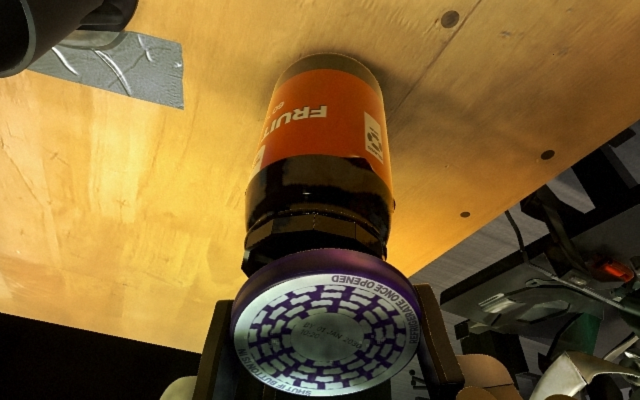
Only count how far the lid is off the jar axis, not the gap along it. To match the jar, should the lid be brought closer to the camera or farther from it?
Farther

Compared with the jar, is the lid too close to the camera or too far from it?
Too close

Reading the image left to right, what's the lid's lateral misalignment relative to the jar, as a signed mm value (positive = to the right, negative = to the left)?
+6.1 mm

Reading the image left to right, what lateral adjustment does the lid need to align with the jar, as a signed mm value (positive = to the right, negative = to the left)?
-6.1 mm

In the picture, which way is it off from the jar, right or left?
right

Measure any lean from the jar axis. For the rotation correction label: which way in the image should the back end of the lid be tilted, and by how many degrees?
Left, 4.8°

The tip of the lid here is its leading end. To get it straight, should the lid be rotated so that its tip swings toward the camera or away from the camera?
Toward the camera

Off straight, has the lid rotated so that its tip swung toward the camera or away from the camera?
Away from the camera

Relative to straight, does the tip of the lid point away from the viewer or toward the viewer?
away
